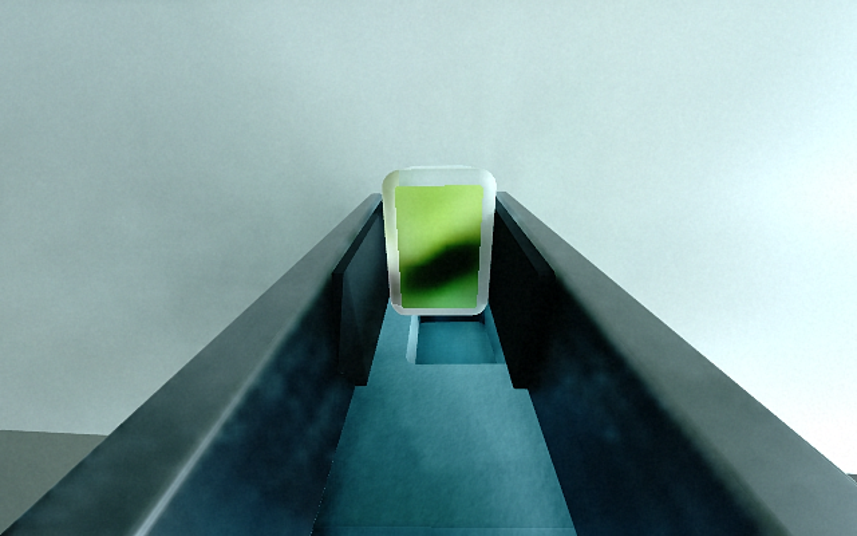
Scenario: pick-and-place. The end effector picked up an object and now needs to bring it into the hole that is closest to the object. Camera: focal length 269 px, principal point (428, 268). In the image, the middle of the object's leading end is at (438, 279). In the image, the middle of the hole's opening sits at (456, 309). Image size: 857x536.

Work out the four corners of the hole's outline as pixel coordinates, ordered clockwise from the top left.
(417, 278), (485, 277), (526, 363), (404, 364)
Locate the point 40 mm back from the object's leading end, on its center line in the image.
(437, 177)
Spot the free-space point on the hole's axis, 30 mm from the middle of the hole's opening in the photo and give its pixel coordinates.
(457, 236)
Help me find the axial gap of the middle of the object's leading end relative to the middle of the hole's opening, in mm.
10.3 mm
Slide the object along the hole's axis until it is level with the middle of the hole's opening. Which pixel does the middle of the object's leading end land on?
(438, 302)
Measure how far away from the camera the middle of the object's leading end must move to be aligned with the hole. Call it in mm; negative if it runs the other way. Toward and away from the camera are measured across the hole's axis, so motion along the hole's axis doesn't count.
-5.8
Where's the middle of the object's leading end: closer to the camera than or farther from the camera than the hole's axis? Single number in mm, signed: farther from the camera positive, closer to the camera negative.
+5.8
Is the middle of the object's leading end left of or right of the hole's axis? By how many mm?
left, 7.4 mm
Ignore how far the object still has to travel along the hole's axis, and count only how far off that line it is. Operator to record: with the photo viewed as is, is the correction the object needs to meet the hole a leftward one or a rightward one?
Rightward
